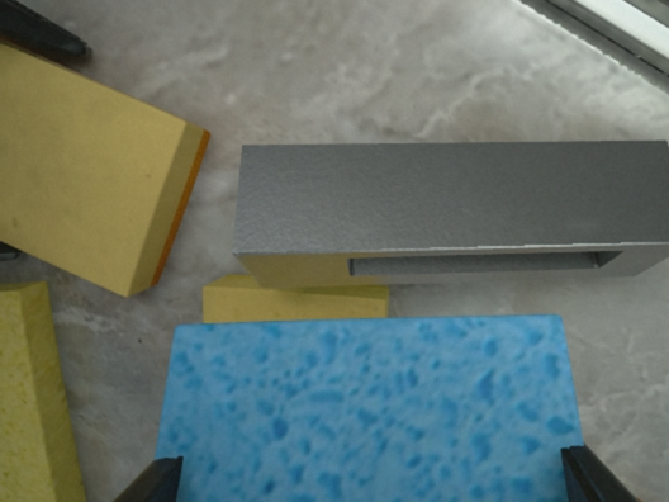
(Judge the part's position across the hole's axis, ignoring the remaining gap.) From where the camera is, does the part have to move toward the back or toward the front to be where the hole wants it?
back
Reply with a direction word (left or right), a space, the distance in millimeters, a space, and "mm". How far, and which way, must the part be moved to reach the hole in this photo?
right 28 mm
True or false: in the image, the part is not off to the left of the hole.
False
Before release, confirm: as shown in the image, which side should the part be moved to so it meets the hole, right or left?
Right
